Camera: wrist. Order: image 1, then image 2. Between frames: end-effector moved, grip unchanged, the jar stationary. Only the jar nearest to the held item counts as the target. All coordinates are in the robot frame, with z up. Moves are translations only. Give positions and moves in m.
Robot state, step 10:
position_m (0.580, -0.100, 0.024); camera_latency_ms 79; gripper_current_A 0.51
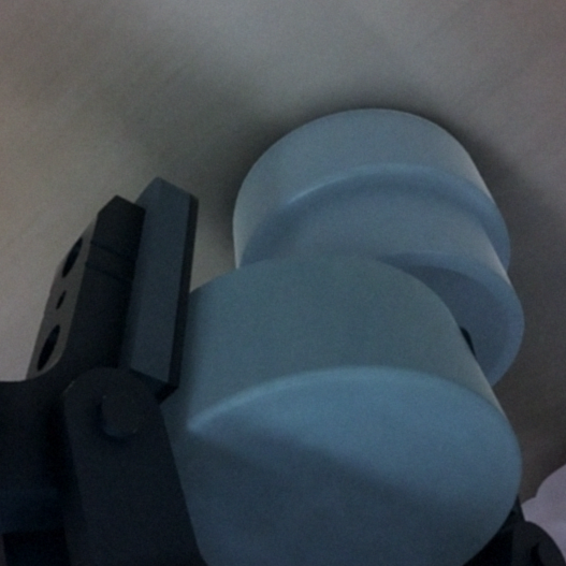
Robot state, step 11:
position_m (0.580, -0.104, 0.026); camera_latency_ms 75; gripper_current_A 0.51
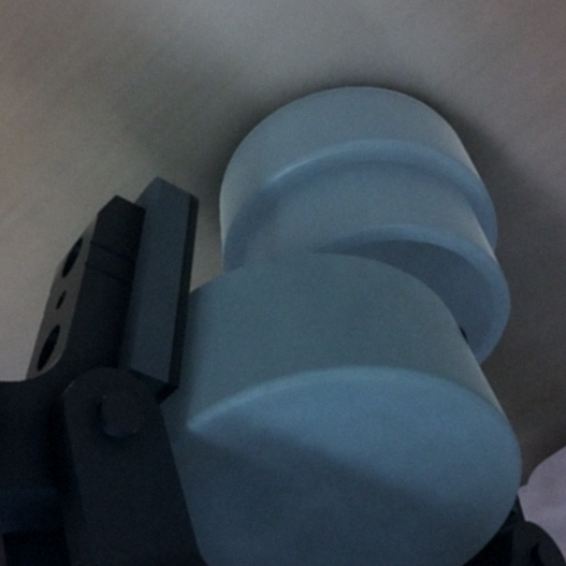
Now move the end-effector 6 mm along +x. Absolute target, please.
(0.586, -0.104, 0.026)
